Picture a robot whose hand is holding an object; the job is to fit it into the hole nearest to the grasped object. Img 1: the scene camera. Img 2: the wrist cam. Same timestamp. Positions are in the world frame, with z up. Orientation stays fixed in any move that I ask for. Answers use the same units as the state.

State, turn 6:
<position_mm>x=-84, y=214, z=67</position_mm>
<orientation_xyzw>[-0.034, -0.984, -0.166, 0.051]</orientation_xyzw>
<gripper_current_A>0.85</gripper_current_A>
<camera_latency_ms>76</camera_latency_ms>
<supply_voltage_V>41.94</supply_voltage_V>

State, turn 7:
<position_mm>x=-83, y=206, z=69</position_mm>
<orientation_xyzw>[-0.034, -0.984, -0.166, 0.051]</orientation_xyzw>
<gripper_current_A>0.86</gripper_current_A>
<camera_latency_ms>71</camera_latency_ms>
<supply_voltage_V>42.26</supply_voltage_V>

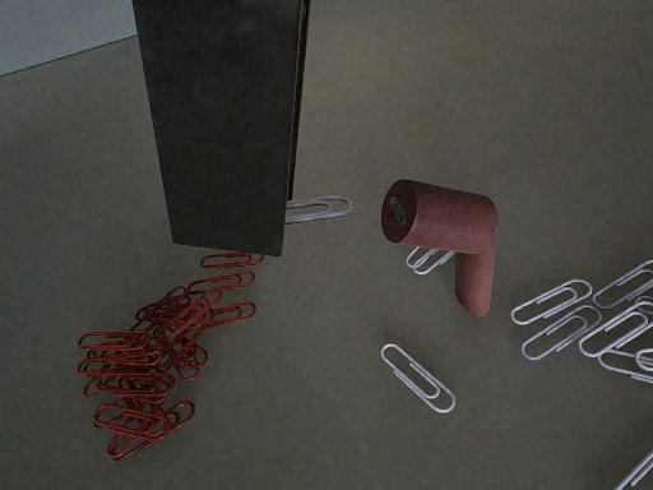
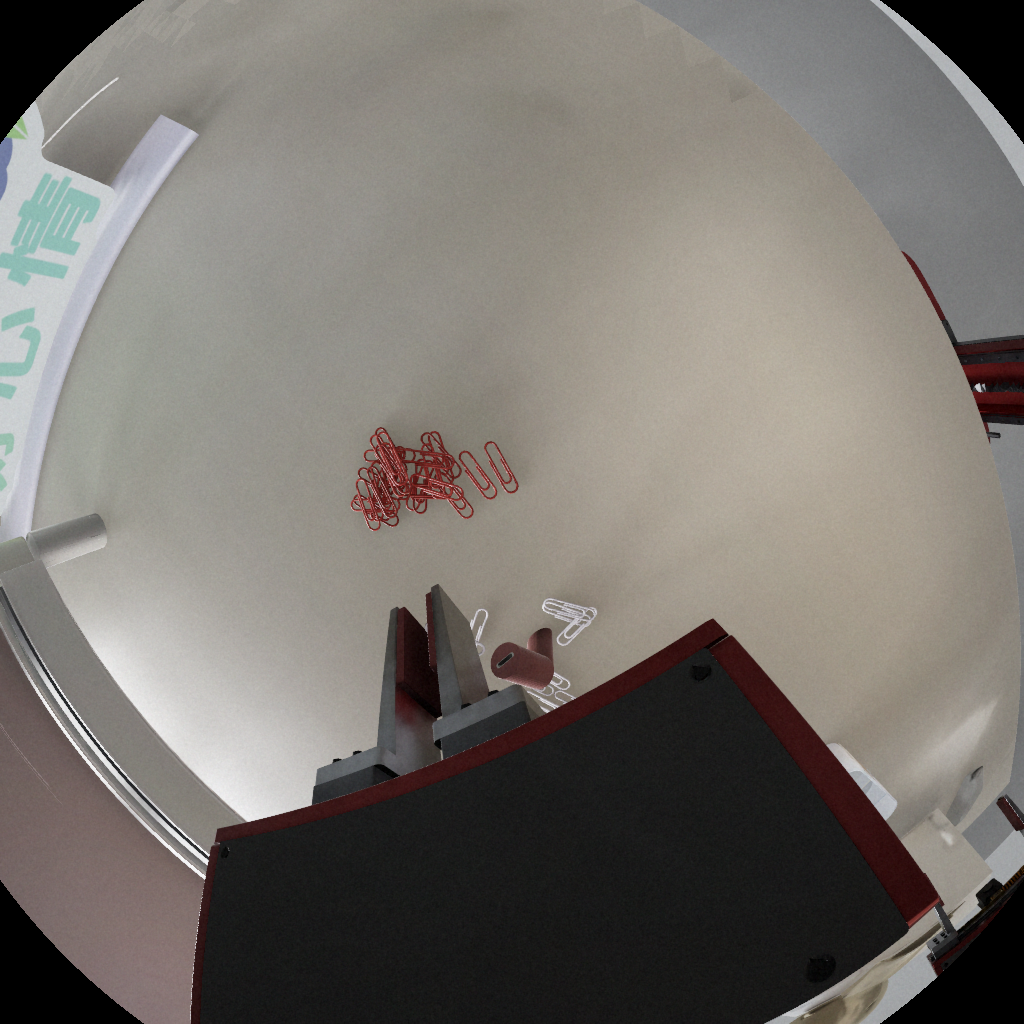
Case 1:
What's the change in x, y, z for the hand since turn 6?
x=1, y=-8, z=2
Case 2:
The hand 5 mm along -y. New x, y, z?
x=-83, y=201, z=69
